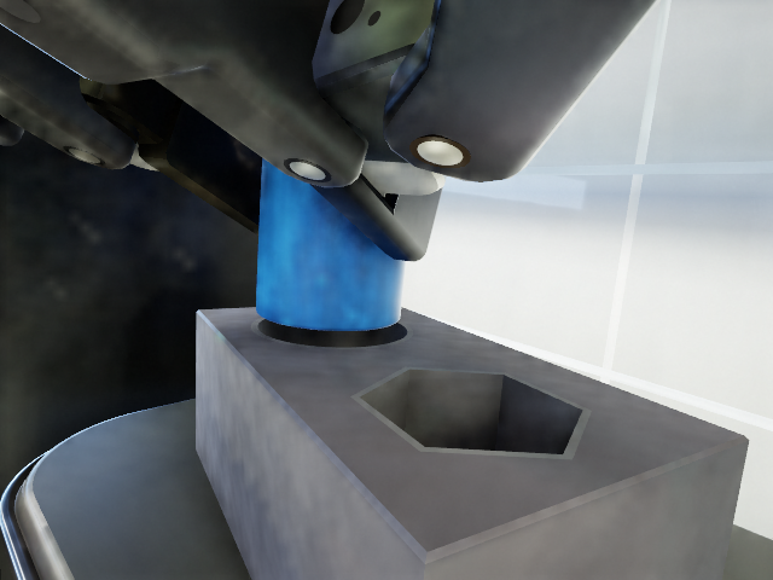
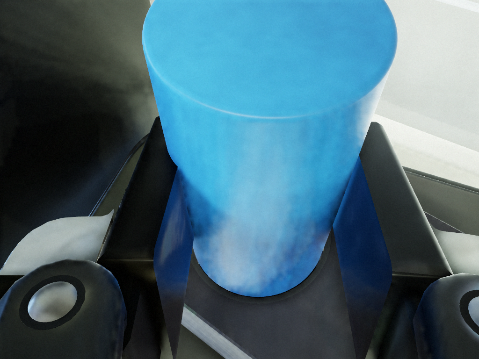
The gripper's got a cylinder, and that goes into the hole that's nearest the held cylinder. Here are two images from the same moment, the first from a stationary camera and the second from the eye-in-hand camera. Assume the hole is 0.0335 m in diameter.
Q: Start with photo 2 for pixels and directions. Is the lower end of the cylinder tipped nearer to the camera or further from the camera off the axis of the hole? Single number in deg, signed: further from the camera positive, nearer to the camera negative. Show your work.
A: If it were straight, the cylinder would be seen about 24° from end-on
It's seen about 25° from end-on
Its rear end leans 25 - 24 = 1° further from the camera, so its lower end points nearer to the camera
Answer: -1
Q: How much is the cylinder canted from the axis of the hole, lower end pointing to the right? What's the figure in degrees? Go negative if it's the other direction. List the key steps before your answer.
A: Lower end at (257, 233)
50 mm back along its center line: (266, 84)
If it were straight, that would be at (262, 86)
The difference has a component of 3.7 px to the right
At about 7.08 px/mm, that's 3.7 / 7.08 = 0.5 mm
Its rear end leans asin(0.5 / 50) = 1° that way, so its lower end points to the left
Answer: -1
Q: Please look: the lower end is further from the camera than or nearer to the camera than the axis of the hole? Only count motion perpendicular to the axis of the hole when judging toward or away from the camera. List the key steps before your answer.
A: Photo 2: lower end at (257, 233), hole at (258, 231)
Photo 1: lower end at (329, 314), hole at (333, 326)
Let g be the gap along the axis, d the offset away from photo 2's camera, and s the offset to the right in photo 2
s ≈ -0.1 mm
In photo 2 it looks -0.5 mm out along the axis: 0.42 g + 0.91 d = -0.5
In photo 1 it looks 2.7 mm out along the axis: 0.97 g + 0.21 d - 0.12 s = 2.7
Solving: g = 3.2 mm, d = -2.0 mm
Answer: nearer
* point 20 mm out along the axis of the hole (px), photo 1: (338, 238)
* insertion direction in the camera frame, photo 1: [-0.07, 0.98, 0.16]
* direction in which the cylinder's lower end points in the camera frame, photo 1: [-0.08, 0.98, 0.16]
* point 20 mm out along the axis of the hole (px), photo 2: (259, 191)
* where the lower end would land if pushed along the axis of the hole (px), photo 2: (257, 238)
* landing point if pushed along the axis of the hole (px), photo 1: (328, 328)
